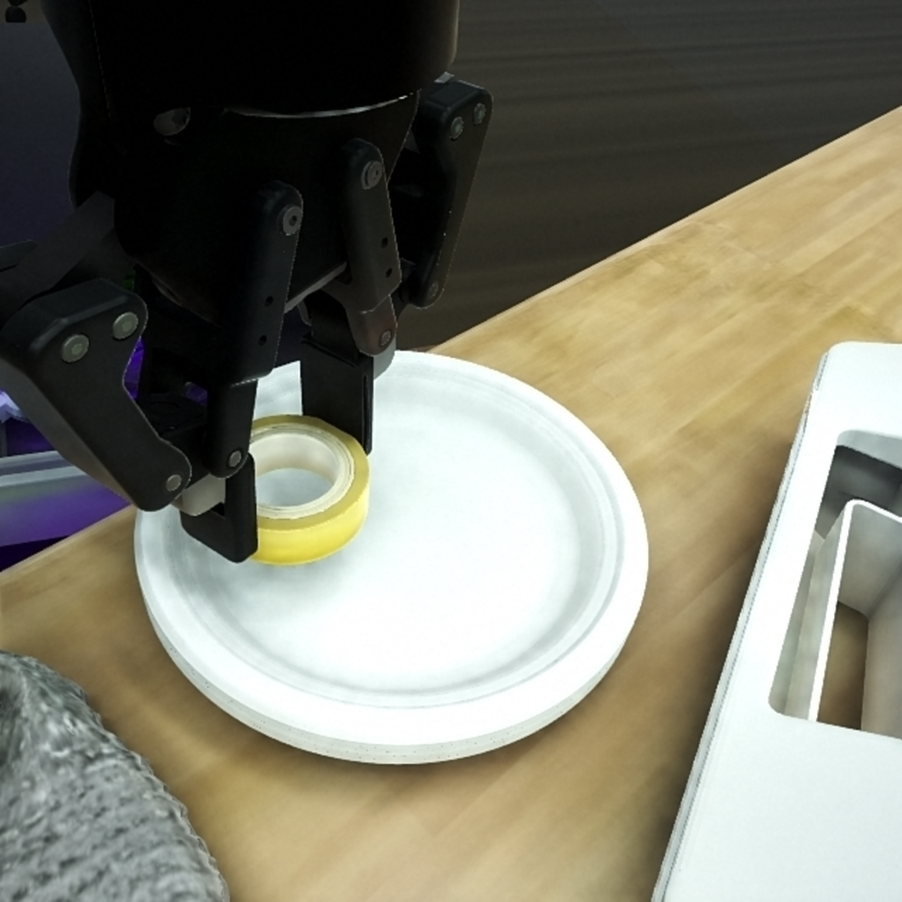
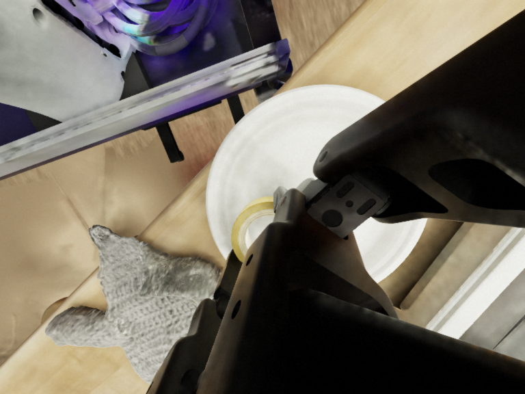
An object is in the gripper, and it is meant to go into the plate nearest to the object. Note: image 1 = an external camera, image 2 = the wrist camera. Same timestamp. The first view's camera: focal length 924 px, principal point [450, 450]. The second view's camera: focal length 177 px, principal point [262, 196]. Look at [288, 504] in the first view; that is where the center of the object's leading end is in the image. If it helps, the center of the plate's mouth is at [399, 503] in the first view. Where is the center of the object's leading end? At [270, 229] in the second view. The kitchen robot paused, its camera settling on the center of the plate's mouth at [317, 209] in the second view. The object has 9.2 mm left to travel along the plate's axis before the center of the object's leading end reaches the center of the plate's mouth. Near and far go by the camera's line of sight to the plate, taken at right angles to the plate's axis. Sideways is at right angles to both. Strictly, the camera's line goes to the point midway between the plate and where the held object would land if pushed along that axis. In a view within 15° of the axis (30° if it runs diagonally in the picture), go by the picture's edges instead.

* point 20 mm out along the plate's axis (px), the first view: [403, 456]
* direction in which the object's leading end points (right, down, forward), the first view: [-0.09, 0.72, 0.69]
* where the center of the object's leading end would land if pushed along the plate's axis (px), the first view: [289, 525]
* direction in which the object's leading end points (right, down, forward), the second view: [0.04, -0.22, 0.98]
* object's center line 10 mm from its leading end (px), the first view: [287, 479]
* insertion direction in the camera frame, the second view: [0.03, -0.22, 0.97]
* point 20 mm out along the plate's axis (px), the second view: [326, 220]
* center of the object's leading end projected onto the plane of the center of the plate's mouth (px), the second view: [270, 224]
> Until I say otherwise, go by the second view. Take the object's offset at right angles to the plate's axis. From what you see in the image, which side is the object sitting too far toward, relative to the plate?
The left
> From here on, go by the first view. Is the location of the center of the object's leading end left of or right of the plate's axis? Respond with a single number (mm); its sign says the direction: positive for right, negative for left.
-32.2
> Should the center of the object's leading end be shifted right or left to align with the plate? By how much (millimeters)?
right, 32.2 mm
